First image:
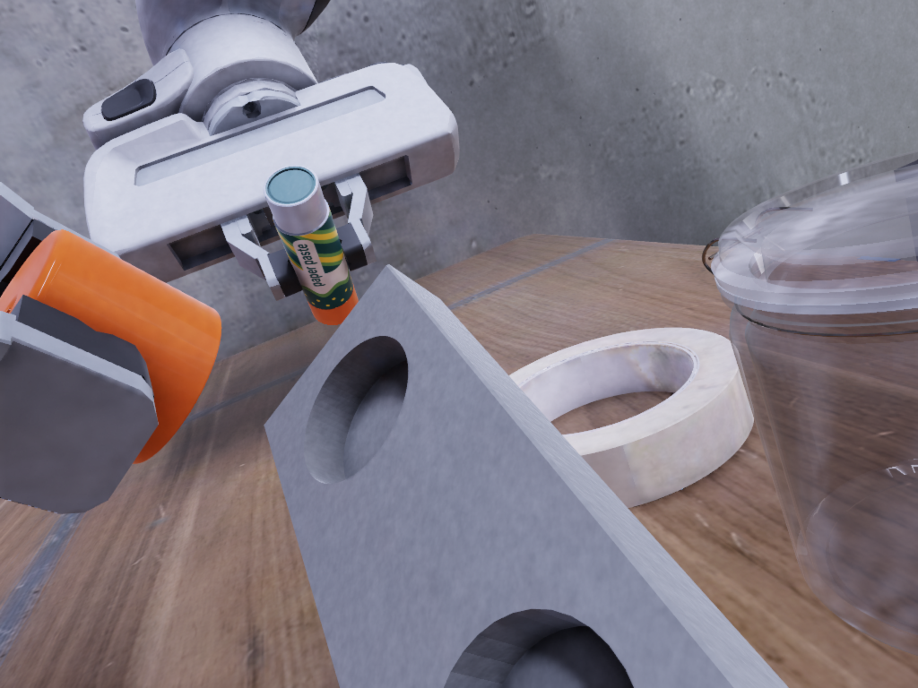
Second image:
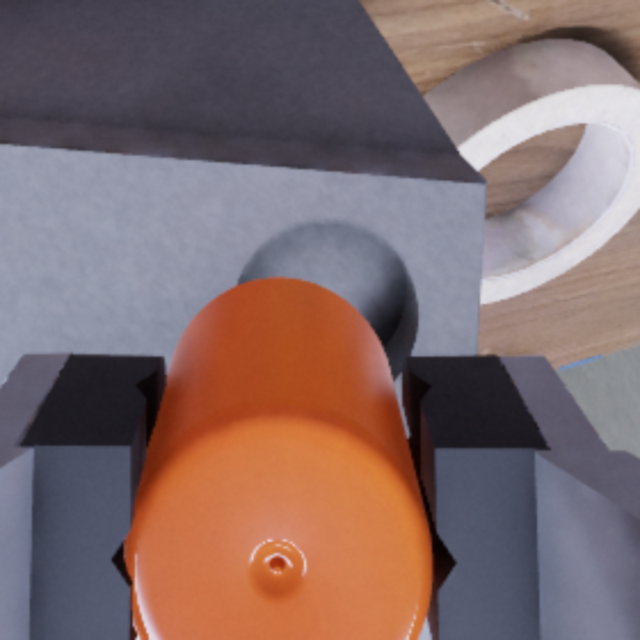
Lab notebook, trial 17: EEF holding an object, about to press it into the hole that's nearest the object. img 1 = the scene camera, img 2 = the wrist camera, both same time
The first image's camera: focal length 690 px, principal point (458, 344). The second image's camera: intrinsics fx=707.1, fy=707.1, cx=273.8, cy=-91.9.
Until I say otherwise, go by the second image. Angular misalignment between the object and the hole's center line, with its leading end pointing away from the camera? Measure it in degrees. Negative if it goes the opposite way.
-1

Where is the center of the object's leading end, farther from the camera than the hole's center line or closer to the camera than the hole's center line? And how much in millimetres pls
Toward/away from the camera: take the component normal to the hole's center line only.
Closer, 8.1 mm

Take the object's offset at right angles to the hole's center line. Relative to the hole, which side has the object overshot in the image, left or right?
Left

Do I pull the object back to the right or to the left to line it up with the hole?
right
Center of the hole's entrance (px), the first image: (353, 406)
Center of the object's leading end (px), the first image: (171, 383)
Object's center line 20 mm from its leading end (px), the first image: (39, 323)
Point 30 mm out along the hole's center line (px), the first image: (215, 338)
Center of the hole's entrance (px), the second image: (325, 314)
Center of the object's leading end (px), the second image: (279, 393)
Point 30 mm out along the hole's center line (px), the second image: (343, 434)
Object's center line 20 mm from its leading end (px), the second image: (277, 531)
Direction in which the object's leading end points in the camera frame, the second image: [0.01, 0.07, 1.00]
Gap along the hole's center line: 34.5 mm
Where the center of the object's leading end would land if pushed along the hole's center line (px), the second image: (277, 268)
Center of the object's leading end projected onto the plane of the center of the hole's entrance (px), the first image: (343, 458)
